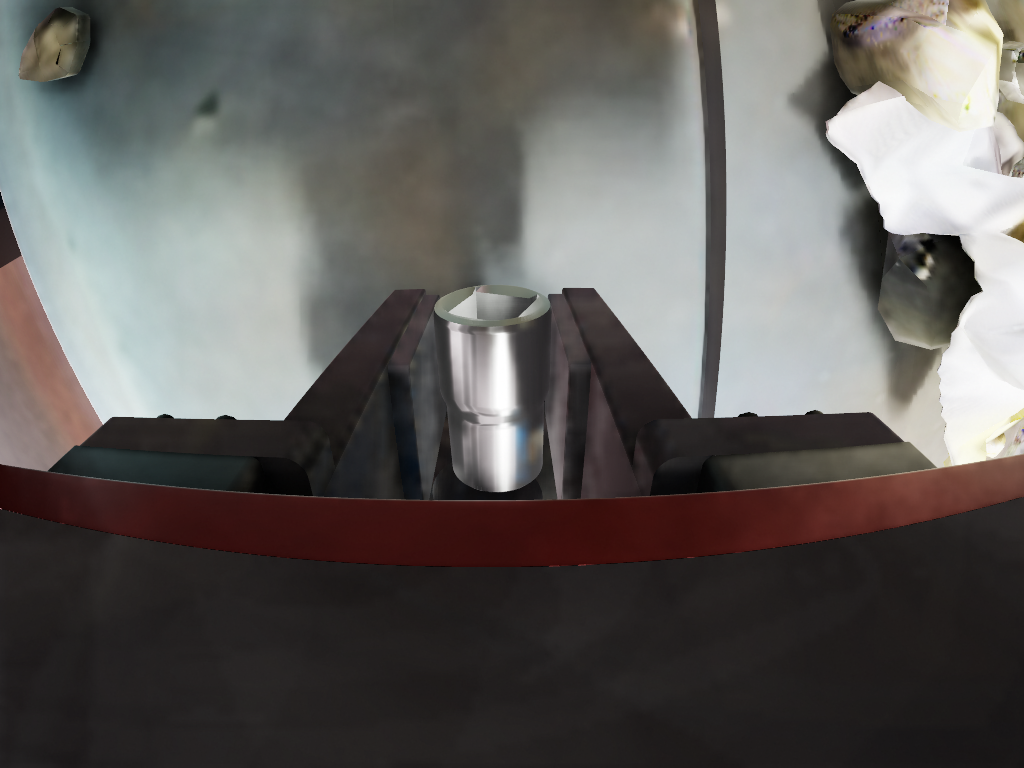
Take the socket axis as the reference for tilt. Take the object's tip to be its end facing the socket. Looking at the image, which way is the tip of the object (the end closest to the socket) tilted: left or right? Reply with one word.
right
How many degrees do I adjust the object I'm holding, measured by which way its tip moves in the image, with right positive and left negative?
-8°
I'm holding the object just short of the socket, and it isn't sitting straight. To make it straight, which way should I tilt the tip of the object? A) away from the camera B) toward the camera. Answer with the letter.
A
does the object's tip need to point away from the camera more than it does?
yes
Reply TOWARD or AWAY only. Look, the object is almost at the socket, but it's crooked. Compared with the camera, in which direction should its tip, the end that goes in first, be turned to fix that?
AWAY
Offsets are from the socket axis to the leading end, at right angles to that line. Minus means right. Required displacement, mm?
1.2 mm
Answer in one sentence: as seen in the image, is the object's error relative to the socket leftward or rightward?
Its error is rightward.
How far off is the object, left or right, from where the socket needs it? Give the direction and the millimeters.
1.2 mm right
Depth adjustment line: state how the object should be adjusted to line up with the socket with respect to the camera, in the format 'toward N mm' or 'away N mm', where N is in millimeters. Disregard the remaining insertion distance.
toward 5.7 mm
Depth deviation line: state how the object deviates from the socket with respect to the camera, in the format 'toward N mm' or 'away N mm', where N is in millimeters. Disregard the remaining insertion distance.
away 5.7 mm
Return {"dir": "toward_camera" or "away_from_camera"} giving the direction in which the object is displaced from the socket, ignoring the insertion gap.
{"dir": "away_from_camera"}
